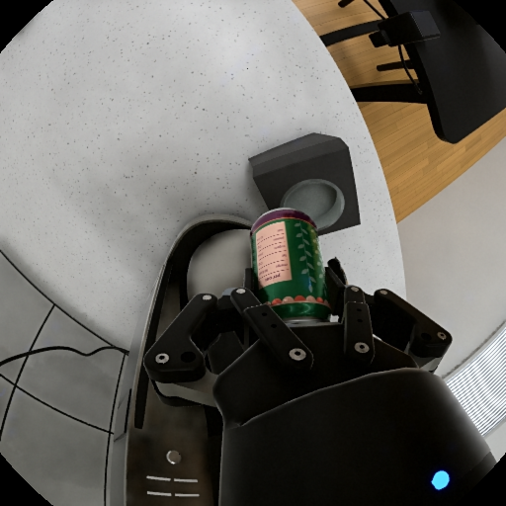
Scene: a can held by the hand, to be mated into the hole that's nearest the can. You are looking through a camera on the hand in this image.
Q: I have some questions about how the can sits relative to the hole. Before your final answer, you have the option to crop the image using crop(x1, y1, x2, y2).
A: crop(150, 110, 420, 380)
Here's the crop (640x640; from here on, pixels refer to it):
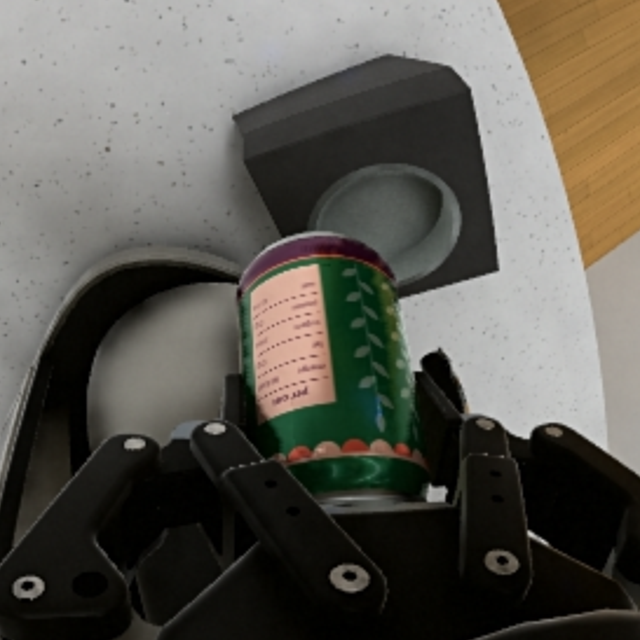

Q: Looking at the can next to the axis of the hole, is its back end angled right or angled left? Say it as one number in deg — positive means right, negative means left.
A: 0

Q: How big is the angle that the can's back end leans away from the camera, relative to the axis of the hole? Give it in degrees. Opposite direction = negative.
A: 5

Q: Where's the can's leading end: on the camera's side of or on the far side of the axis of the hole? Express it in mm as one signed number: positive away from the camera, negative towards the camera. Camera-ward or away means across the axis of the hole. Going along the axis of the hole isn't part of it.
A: -12.0

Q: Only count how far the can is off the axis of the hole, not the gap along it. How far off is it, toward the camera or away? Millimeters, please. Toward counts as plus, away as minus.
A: +12.0 mm
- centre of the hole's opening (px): (385, 231)
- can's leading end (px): (314, 282)
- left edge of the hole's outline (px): (316, 245)
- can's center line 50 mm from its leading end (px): (328, 400)
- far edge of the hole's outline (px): (392, 282)
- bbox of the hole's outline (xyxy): [315, 171, 453, 283]
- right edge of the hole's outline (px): (453, 219)
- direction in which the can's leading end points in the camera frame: [0.00, -0.80, 0.61]
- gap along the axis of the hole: 36.6 mm
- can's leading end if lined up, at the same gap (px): (402, 289)
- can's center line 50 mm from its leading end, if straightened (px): (326, 393)
